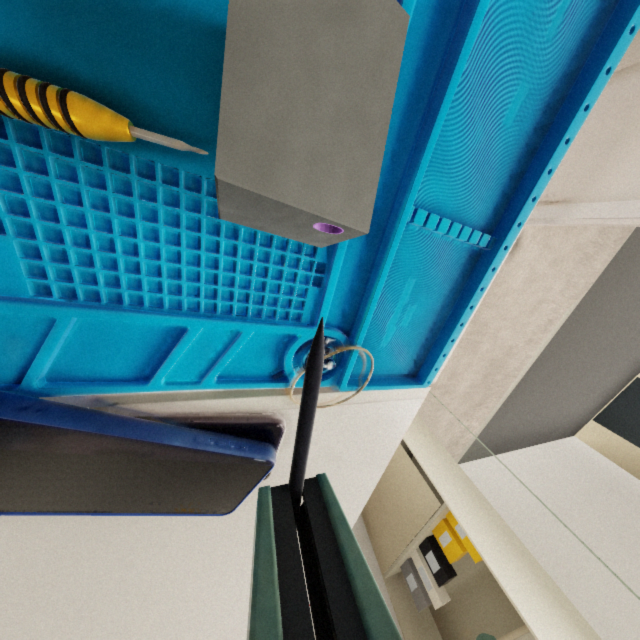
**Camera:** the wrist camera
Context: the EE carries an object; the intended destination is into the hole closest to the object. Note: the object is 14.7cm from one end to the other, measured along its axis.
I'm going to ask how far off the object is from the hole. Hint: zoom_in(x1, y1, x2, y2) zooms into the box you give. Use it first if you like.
zoom_in(170, 200, 420, 450)
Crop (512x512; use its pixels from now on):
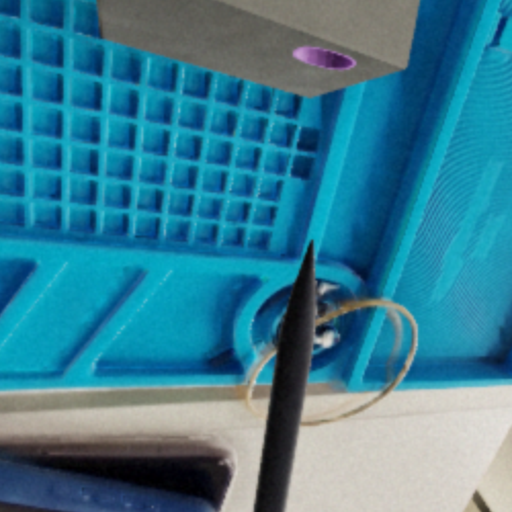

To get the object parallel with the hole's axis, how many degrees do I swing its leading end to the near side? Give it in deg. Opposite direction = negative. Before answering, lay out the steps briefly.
If it were straight, the object would be seen about 97° from end-on
It's seen about 101° from end-on
Its rear end leans 101 - 97 = 4° to the far side, so its leading end points to the near side
So: -4
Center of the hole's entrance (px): (324, 59)
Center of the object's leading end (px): (312, 239)
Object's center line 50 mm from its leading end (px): (272, 490)
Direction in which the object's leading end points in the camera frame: [0.15, -0.97, -0.21]
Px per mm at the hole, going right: 6.5
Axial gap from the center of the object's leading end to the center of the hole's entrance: 28.1 mm
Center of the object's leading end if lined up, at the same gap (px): (295, 238)
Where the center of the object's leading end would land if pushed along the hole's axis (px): (341, 65)
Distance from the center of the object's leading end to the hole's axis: 3.3 mm
